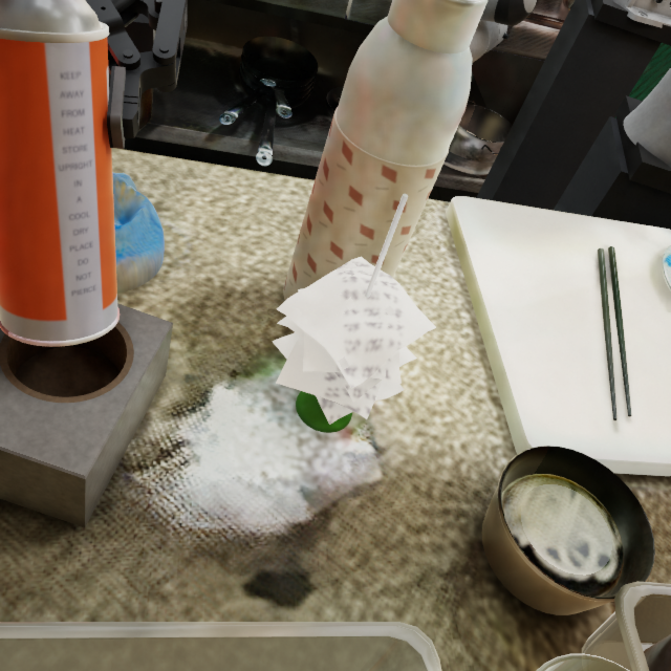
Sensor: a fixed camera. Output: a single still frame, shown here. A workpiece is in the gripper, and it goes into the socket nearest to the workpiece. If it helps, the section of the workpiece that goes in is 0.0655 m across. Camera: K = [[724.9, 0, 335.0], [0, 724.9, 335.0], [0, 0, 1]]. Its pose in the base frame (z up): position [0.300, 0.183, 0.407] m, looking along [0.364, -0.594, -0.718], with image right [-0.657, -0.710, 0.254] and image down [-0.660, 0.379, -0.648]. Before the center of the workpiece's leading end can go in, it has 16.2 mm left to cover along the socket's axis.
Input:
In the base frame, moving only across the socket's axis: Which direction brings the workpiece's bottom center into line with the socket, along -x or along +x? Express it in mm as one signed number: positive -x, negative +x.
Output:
+12.0
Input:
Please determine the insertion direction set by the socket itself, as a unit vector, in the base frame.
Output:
[0.00, 0.00, -1.00]
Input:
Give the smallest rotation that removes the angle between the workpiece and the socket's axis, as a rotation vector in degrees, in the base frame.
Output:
[-7, -18, 0]
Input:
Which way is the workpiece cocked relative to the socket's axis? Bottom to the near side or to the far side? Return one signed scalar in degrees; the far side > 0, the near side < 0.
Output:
-19.2
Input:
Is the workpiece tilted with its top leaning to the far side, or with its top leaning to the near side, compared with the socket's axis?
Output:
far side
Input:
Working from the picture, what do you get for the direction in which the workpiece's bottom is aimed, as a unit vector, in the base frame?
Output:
[-0.31, 0.11, -0.94]
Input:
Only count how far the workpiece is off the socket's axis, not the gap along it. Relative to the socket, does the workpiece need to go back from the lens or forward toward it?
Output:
Forward toward the lens, 11.7 mm.
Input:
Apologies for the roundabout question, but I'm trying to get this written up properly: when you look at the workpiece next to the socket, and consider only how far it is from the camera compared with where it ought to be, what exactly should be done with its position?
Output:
Move it closer to the camera
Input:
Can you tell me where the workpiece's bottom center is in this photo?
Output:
(60, 318)
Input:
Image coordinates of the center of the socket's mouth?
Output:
(68, 351)
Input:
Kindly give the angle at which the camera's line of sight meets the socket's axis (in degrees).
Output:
39.3 degrees
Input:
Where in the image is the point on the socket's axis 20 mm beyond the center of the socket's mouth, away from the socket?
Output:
(67, 328)
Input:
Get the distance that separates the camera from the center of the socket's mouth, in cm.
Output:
45.4 cm
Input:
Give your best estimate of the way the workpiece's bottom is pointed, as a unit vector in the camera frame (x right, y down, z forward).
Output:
[-0.11, 0.86, 0.50]
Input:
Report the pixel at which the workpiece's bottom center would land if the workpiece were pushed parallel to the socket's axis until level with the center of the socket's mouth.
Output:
(61, 336)
